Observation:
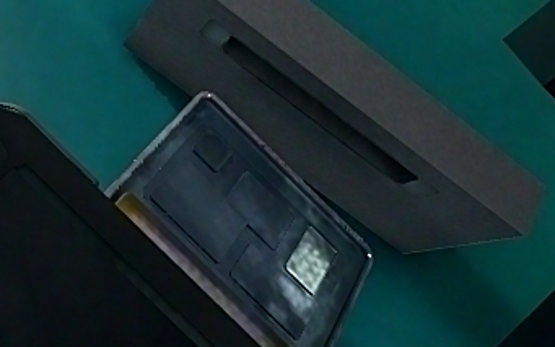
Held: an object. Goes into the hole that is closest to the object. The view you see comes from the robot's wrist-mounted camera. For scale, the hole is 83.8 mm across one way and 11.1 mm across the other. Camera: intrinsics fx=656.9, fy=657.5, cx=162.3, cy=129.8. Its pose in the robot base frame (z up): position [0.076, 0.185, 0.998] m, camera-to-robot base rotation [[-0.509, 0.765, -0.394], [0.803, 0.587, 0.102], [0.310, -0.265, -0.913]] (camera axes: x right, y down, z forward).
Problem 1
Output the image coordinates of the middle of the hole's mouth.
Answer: [319, 113]

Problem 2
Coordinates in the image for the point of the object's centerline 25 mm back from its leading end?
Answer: [253, 221]

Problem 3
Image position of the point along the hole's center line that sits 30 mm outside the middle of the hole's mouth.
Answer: [281, 180]

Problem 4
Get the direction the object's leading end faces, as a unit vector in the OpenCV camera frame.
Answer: [0.53, -0.55, 0.64]

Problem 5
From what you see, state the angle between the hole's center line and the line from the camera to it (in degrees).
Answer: 58.6

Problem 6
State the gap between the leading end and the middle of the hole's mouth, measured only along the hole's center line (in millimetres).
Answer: 26.8

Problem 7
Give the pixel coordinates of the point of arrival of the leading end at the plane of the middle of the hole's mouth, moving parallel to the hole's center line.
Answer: [319, 113]

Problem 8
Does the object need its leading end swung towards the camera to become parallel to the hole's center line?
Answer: Yes

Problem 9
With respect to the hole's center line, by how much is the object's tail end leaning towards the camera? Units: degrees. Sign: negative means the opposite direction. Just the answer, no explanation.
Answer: 18.5

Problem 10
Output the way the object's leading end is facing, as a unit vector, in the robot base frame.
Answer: [-0.95, 0.16, -0.28]

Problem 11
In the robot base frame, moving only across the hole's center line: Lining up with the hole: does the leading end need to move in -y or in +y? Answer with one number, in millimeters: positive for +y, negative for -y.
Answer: -0.4

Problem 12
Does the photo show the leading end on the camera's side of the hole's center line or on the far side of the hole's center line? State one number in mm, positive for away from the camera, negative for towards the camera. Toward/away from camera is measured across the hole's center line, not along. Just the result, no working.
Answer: 0.3

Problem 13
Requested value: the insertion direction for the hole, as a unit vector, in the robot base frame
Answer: [-1.00, 0.00, 0.00]
